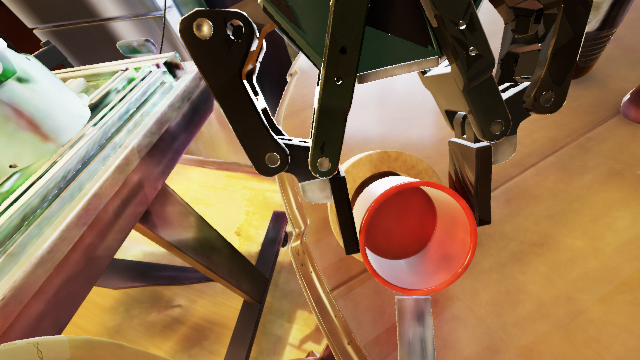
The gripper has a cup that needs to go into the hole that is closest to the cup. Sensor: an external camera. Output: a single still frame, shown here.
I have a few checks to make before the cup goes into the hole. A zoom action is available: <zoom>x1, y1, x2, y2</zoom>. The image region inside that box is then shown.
<zoom>320, 160, 460, 300</zoom>
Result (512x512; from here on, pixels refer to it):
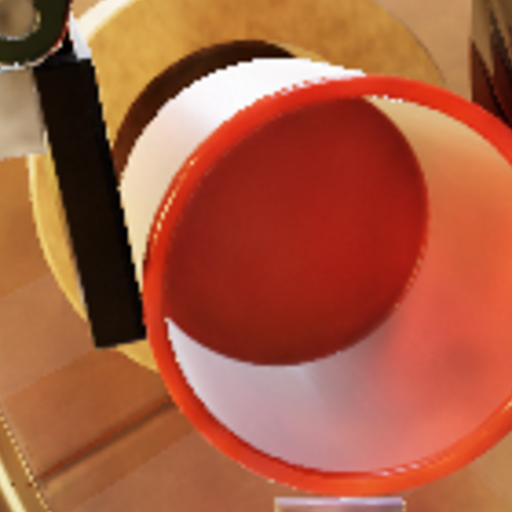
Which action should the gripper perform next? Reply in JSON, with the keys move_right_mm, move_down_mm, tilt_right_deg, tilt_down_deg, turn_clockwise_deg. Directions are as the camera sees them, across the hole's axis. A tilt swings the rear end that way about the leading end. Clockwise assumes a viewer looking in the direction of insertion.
{"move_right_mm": 1.9, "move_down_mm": -1.3, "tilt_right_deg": -1, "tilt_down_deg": -1, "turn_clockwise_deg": 0}
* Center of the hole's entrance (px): (249, 180)
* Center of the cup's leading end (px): (275, 217)
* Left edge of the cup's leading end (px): (115, 217)
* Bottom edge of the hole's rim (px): (246, 318)
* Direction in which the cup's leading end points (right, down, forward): [0.00, -0.10, 1.00]
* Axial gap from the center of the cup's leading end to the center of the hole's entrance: 23.4 mm
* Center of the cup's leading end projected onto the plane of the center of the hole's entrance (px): (238, 187)
